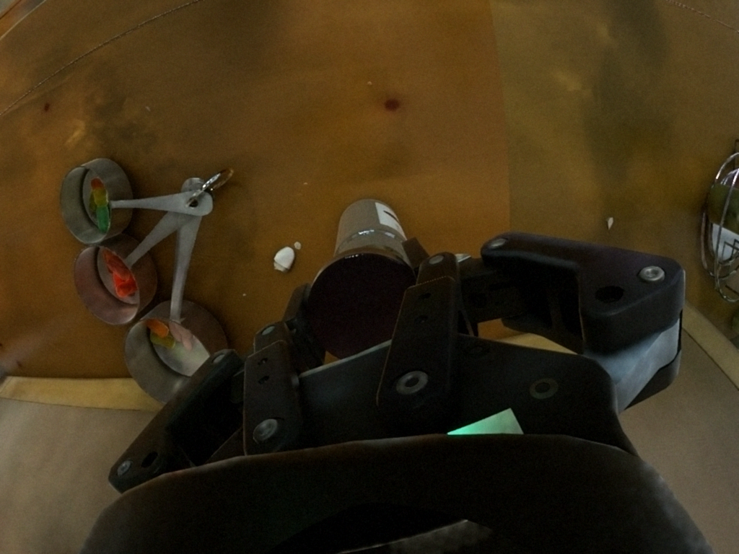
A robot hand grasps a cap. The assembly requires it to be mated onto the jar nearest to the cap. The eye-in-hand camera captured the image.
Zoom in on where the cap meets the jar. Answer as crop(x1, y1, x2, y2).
crop(250, 200, 470, 420)
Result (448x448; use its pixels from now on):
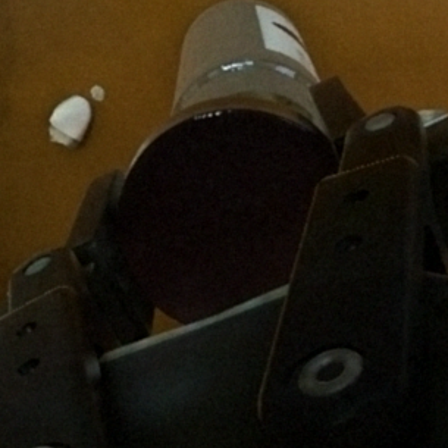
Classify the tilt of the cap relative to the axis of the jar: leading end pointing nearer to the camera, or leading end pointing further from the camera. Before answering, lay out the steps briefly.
If it were straight, the cap would be seen about 28° from end-on
It's seen about 20° from end-on
Its tail end leans 28 - 20 = 8° nearer to the camera, so its leading end points further from the camera
Answer: Further
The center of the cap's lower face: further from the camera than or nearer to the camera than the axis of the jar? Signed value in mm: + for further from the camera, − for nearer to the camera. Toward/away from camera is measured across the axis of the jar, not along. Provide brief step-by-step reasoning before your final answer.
Leading end at [237, 208], jar at [254, 160]
Gap along the axis ≈ 29.9 mm
Pushed straight on, it lands at [234, 146]
Its miss has a component of 15.6 px nearer to the camera
Scale that way ≈ 3.94 px/mm
Offset = 15.6 / 3.94 = 4.0 mm
Answer: -4.0
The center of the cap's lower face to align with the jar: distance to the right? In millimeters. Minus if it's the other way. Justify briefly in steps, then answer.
Leading end at [237, 208], jar at [254, 160]
Gap along the axis ≈ 29.9 mm
Pushed straight on, it lands at [234, 146]
Its miss has a component of 18.9 px to the left
Scale that way ≈ 4.32 px/mm
Offset = 18.9 / 4.32 = 4.4 mm
Answer: +4.4
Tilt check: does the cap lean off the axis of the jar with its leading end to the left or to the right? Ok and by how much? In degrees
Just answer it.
Right, 1°
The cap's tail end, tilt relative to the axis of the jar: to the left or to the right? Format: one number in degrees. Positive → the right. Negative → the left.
-1
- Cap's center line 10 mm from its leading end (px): [237, 227]
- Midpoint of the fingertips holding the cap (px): [231, 167]
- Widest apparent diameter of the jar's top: 165 px
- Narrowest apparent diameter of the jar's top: 148 px
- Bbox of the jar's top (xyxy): [172, 81, 336, 231]
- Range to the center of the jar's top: 16.7 cm
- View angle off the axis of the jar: 25°
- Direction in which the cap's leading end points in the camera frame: [-0.01, -0.27, 0.96]
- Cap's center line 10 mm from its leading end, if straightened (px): [239, 234]
